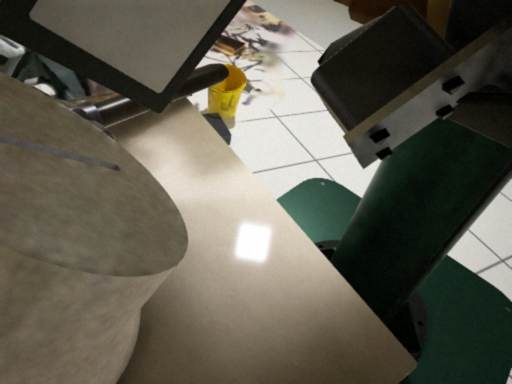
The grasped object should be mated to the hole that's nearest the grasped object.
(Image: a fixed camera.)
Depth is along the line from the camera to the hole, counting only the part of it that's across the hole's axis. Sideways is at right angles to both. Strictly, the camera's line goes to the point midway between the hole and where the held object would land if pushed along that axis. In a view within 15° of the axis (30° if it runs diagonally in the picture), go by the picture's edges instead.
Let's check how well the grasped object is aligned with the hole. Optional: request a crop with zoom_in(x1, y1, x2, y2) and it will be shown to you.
zoom_in(0, 0, 250, 250)
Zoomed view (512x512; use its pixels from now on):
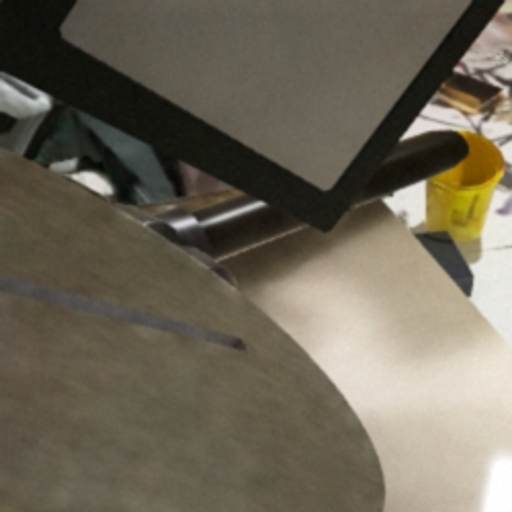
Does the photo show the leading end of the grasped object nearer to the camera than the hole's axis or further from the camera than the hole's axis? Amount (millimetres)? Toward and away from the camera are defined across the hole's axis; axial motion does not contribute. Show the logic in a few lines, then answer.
Leading end at (191, 164), hole at (106, 309)
Gap along the axis ≈ 31.8 mm
Pushed straight in, it lands at (78, 323)
Its miss has a component of 25.7 px nearer to the camera
Scale that way ≈ 2.36 px/mm
Offset = 25.7 / 2.36 = 10.9 mm
Answer: nearer, 10.9 mm
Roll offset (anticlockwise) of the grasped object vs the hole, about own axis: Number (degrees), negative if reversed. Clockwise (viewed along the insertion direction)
1
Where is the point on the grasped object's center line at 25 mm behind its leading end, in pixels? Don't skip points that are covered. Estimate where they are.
(287, 29)
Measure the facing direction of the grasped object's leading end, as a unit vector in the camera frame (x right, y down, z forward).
[-0.64, 0.75, 0.16]
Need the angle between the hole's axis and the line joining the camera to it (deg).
68°
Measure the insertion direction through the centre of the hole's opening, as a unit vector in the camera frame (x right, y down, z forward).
[-0.64, 0.75, 0.15]
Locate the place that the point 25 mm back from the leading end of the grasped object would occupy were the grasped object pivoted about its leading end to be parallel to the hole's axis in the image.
(288, 30)
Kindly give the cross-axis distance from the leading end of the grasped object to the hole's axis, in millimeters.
11.1 mm
